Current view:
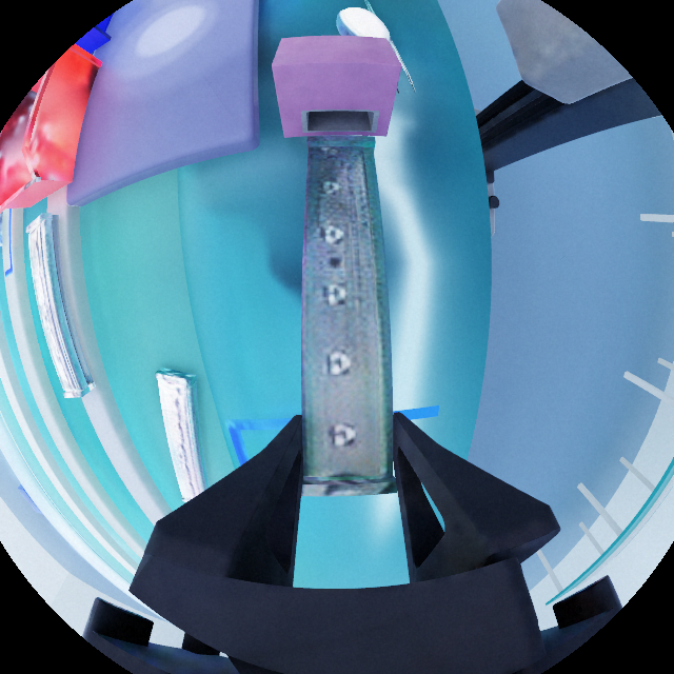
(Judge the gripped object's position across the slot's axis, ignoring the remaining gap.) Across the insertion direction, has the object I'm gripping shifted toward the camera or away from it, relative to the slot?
It has shifted away from the camera.

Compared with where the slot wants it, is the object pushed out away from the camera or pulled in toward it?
Pushed out

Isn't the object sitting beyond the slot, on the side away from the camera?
Yes
